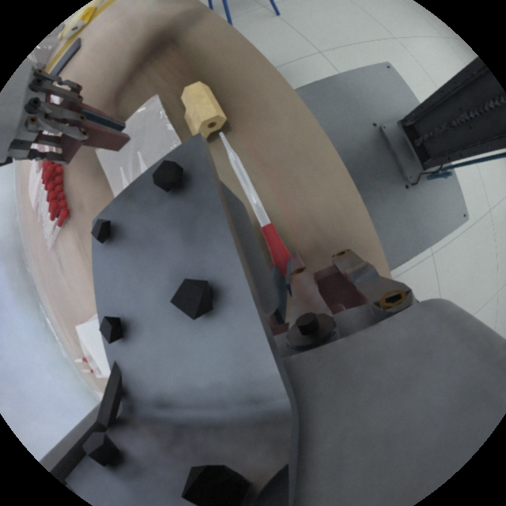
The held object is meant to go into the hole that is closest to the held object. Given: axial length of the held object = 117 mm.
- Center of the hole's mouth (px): (212, 125)
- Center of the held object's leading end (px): (220, 133)
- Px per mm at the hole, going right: 1.3
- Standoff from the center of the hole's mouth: 10.3 mm
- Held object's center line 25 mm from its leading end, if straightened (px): (234, 159)
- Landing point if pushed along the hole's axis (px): (215, 123)
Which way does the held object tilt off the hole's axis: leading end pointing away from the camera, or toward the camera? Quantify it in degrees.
0.9 degrees toward
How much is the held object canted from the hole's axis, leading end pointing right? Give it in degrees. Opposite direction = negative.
0.0
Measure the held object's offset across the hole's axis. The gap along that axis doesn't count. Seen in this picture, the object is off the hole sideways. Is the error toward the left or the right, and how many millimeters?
Toward the right, 3.1 mm
